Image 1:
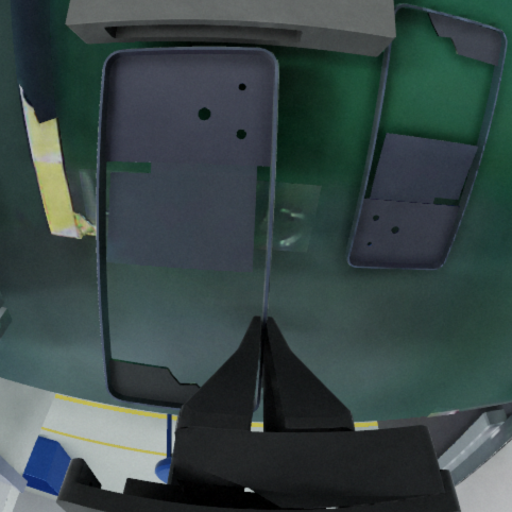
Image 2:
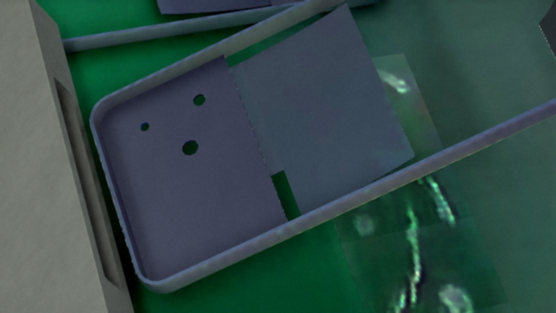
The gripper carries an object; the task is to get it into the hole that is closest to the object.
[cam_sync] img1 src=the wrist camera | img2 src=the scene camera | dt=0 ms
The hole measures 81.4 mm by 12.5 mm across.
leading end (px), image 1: (189, 48)
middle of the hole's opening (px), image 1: (201, 31)
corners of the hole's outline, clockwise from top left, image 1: (103, 27), (303, 30), (299, 42), (112, 38)
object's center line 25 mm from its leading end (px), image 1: (186, 103)
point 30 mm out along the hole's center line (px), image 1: (194, 100)
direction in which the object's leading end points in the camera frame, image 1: [0.04, -1.00, -0.08]
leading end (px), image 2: (115, 201)
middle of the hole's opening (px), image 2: (86, 180)
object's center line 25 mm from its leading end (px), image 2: (183, 168)
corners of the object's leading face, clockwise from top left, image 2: (85, 114), (94, 124), (146, 293), (137, 284)
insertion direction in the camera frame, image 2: [-0.89, 0.43, 0.17]
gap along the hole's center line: 4.2 mm
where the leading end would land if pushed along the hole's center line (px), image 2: (103, 206)
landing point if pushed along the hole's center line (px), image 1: (190, 39)
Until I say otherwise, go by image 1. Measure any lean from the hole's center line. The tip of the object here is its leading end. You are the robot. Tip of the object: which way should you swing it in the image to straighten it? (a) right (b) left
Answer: a
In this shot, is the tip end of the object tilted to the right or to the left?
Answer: It's tilted to the left.
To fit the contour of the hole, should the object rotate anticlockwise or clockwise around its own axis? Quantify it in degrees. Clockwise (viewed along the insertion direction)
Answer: 1° clockwise
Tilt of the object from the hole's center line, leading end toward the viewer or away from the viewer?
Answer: toward
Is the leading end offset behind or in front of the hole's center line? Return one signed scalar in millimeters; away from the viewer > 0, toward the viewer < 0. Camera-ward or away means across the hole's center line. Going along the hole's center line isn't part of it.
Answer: 10.1
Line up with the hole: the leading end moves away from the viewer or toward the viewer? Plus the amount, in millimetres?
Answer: 10.1 mm toward
